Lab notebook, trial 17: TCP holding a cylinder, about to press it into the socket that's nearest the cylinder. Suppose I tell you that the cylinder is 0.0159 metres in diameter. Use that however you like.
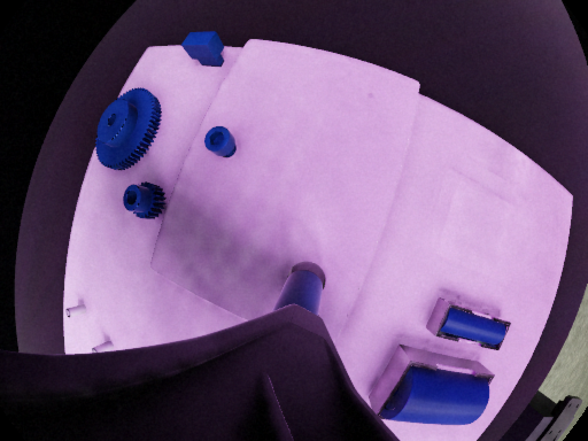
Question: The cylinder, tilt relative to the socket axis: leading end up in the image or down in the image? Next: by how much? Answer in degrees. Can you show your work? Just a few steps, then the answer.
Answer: Leading end at [304, 286]
10 mm back along its center line: [300, 297]
If it were straight, that would be at [302, 291]
The difference has a component of 6.5 px down in the image
At about 2.45 px/mm, that's 6.5 / 2.45 = 2.7 mm
Its rear end leans asin(2.7 / 10) = 16° that way, so its leading end points up in the image
Answer: Up, 16 degrees

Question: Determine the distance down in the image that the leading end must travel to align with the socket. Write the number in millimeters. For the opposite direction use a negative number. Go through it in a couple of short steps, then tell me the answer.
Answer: Leading end at [304, 286], socket at [306, 280]
Gap along the axis ≈ 5.7 mm
Pushed straight in, it lands at [305, 283]
Its miss has a component of 3.2 px down in the image
Scale that way ≈ 2.15 px/mm
Offset = 3.2 / 2.15 = 1.5 mm
Answer: -1.5

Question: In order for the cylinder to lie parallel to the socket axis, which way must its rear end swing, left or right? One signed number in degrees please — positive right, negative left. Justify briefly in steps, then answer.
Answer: Leading end at [304, 286]
10 mm back along its center line: [300, 297]
If it were straight, that would be at [302, 291]
The difference has a component of 1.8 px left
At about 2.56 px/mm, that's 1.8 / 2.56 = 0.7 mm
Its rear end leans asin(0.7 / 10) = 4° that way, so its leading end points right
Answer: 4

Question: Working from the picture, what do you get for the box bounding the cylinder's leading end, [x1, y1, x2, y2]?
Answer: [286, 269, 322, 301]

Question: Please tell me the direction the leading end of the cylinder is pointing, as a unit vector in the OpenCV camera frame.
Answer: [0.18, -0.21, 0.96]

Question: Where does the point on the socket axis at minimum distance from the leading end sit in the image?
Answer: [305, 282]
